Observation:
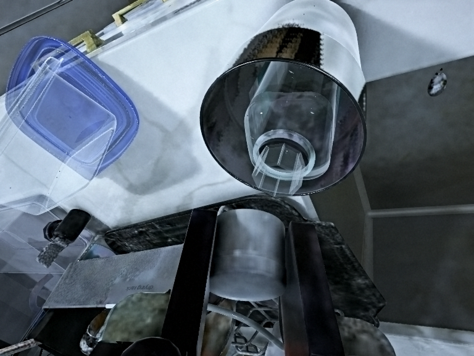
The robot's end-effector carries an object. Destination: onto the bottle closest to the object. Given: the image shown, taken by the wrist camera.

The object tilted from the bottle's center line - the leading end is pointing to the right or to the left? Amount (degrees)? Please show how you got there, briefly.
Leading end at (247, 228)
10 mm back along its center line: (246, 258)
If it were straight, that would be at (238, 255)
The difference has a component of 8.0 px to the right
At about 3.42 px/mm, that's 8.0 / 3.42 = 2.3 mm
Its back end leans asin(2.3 / 10) = 13° that way, so its leading end points to the left
Final answer: left, 13°
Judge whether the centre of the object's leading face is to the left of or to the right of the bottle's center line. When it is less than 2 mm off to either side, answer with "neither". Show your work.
Leading end at (247, 228), bottle at (276, 180)
Gap along the axis ≈ 23.1 mm
Pushed straight on, it lands at (264, 177)
Its miss has a component of 11.8 px to the left
Scale that way ≈ 2.77 px/mm
Offset = 11.8 / 2.77 = 4.3 mm
Final answer: left
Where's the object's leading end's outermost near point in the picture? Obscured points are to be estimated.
(253, 208)
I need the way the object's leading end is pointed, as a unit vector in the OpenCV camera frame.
[0.07, -0.78, 0.63]
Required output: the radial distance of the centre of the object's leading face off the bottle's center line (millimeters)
4.3 mm
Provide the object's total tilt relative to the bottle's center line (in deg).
14°
